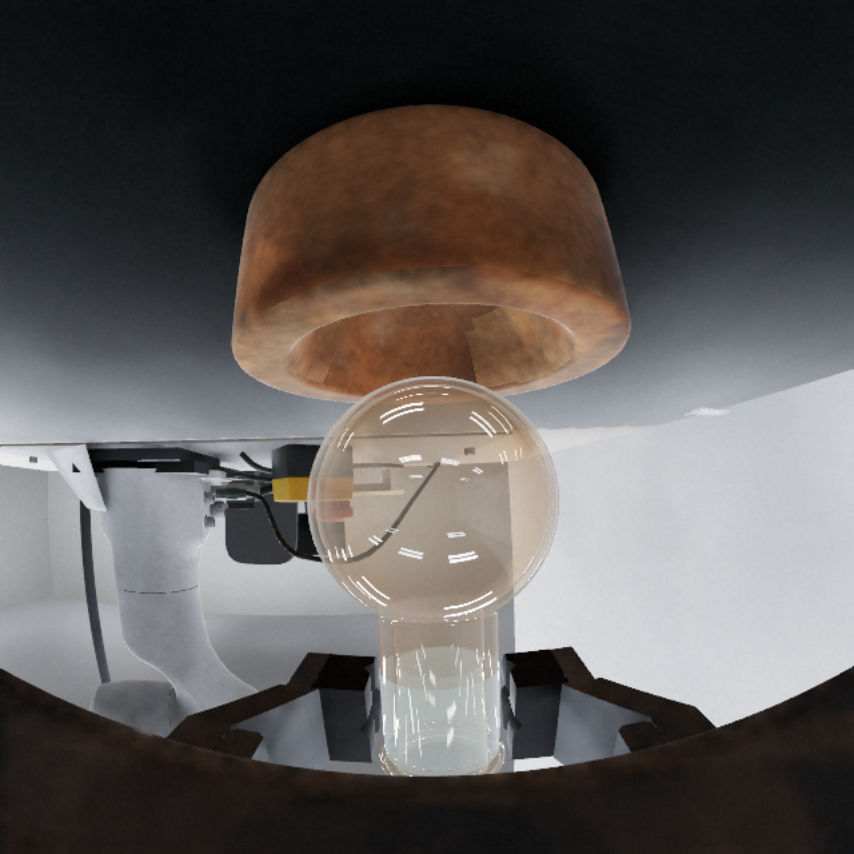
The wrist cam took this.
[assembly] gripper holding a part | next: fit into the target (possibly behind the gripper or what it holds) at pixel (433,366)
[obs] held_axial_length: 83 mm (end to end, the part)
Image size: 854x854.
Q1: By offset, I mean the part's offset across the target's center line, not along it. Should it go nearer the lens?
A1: Yes
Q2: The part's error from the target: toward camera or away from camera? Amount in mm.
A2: Away from camera, 2.4 mm.
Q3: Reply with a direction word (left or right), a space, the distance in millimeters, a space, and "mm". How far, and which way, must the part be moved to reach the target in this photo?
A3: right 1.0 mm
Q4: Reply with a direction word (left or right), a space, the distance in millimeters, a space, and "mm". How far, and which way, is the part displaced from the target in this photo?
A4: left 1.0 mm
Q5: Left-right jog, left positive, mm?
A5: -1.0 mm
